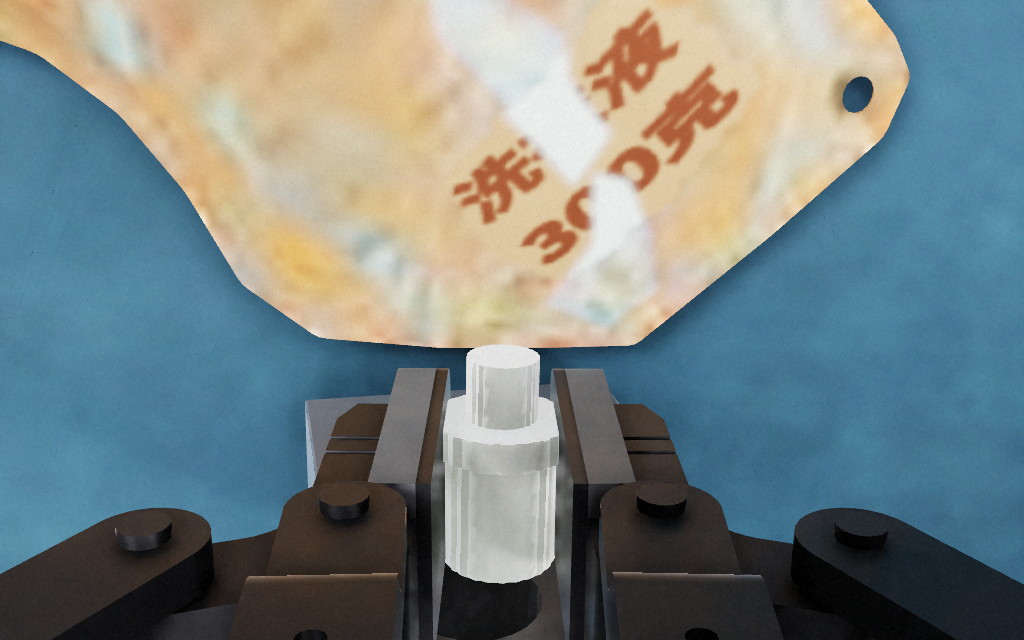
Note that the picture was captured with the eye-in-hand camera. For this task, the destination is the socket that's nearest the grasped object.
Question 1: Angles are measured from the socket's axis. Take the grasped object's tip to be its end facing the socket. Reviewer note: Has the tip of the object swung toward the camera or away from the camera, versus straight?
The tip has swung 5° toward the camera.
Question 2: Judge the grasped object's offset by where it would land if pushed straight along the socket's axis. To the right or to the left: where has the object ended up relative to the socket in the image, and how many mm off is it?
To the right, 3.1 mm
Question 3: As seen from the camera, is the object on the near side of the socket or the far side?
near
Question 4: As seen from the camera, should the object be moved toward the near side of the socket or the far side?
far
